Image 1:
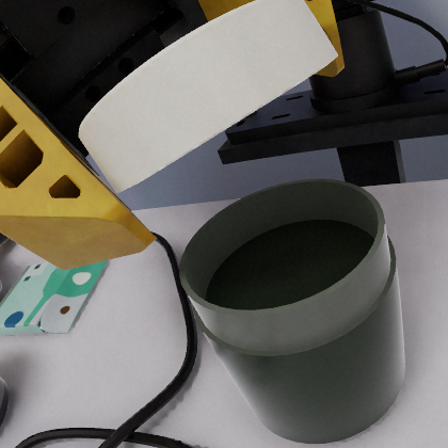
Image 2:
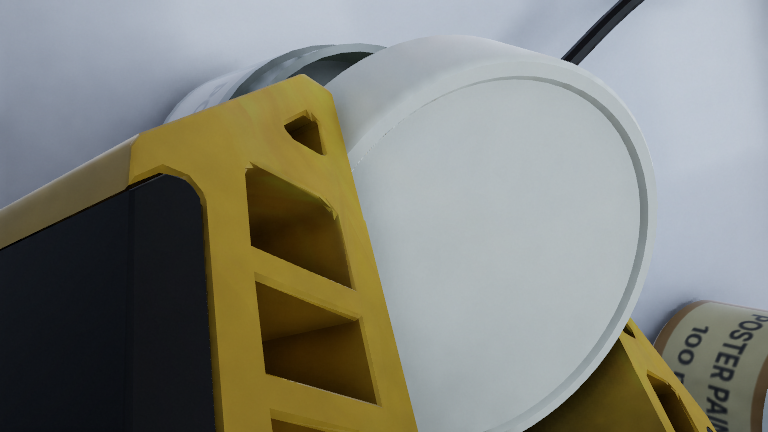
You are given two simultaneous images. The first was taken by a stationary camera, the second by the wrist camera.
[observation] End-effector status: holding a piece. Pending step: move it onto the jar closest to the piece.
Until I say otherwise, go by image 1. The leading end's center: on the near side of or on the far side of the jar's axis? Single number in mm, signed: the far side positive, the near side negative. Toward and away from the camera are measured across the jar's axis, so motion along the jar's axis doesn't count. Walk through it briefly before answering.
Image 1: leading end at (226, 122), jar at (277, 234)
Image 2: leading end at (432, 232), jar at (367, 186)
Let g be the gap along the axis, d the offset away from image 1's camera, and s the offset to the right in image 1
s ≈ -1.7 mm
In image 1 it looks 25.9 mm out along the axis: 0.84 g + 0.55 d + 0.01 s = 25.9
In image 2 it looks 9.4 mm out along the axis: 0.46 g - 0.6 d - 0.65 s = 9.4
Solving: g = 26.6 mm, d = 6.5 mm
Final answer: 6.5
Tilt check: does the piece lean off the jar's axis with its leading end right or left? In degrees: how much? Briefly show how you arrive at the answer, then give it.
Leading end at (226, 122)
10 mm back along its center line: (200, 82)
If it were straight, that would be at (208, 79)
The difference has a component of 9.0 px left
At about 4.84 px/mm, that's 9.0 / 4.84 = 1.9 mm
Its back end leans asin(1.9 / 10) = 11° that way, so its leading end points right
Final answer: Right, 11°
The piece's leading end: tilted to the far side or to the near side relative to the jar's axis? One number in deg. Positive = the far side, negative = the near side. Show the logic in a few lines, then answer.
If it were straight, the piece would be seen about 75° from end-on
It's seen about 88° from end-on
Its back end leans 88 - 75 = 13° to the far side, so its leading end points to the near side
Final answer: -13
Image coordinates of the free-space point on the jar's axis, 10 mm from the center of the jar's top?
(263, 197)
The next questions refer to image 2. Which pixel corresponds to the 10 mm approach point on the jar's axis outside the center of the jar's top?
(395, 187)
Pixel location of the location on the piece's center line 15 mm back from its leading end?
(491, 277)
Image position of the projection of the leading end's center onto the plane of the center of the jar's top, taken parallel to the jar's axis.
(348, 220)
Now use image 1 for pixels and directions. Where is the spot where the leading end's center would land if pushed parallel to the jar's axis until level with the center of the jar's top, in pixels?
(265, 223)
